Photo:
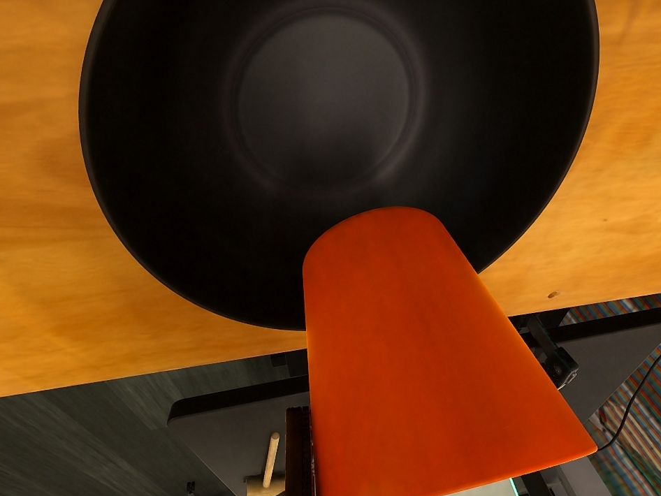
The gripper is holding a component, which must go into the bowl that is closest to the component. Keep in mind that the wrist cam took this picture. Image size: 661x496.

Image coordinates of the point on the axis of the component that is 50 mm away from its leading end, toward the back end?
(413, 372)
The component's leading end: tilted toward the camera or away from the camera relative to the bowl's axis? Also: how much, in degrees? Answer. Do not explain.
toward, 13°
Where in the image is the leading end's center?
(371, 250)
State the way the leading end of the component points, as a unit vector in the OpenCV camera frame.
[-0.22, -0.83, 0.51]
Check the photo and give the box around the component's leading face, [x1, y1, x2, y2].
[304, 203, 437, 285]
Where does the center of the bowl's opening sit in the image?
(355, 190)
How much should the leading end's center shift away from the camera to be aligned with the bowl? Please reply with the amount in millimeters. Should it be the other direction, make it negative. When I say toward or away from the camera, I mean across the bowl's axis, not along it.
-25.5
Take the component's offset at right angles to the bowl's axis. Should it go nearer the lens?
Yes
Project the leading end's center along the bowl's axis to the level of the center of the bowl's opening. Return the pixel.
(367, 239)
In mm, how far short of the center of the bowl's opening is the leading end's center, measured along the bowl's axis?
6.3 mm
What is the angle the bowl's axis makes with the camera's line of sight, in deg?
37°
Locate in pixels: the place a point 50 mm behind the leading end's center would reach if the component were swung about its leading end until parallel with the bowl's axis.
(412, 360)
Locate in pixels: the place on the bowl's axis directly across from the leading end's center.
(359, 200)
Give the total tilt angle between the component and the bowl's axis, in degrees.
13°
